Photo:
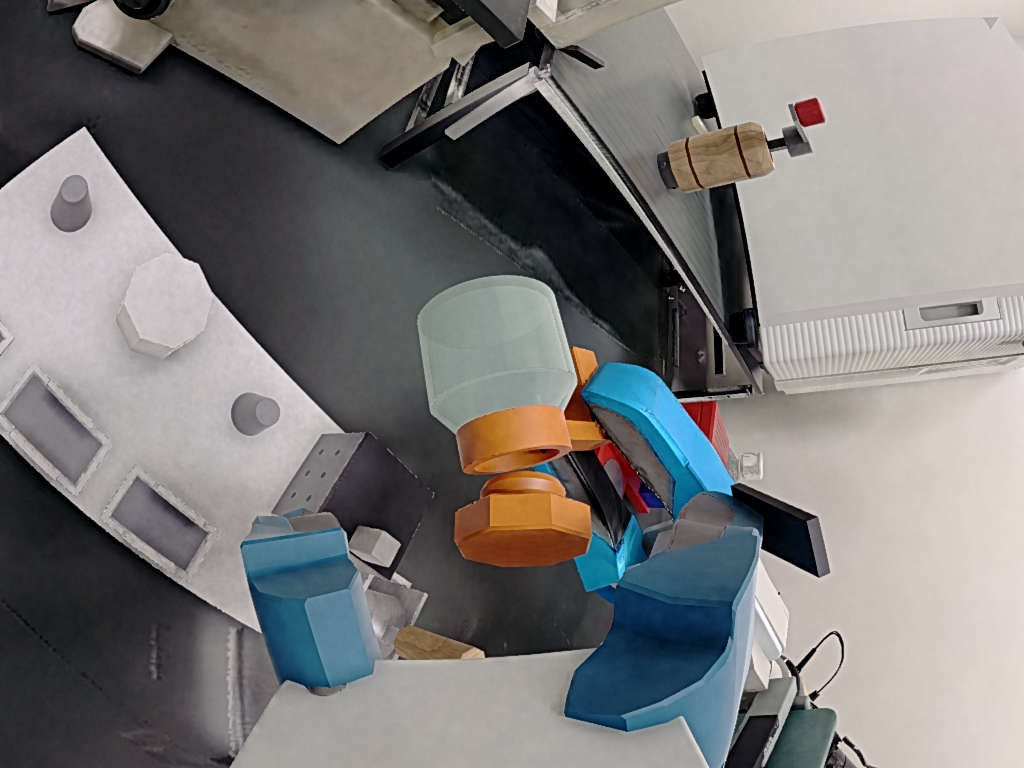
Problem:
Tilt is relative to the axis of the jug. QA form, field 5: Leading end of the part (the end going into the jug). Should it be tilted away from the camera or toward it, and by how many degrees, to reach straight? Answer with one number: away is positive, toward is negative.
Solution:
-18°

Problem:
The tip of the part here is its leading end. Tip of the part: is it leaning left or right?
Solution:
Right.

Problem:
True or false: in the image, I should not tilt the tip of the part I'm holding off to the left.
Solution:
False
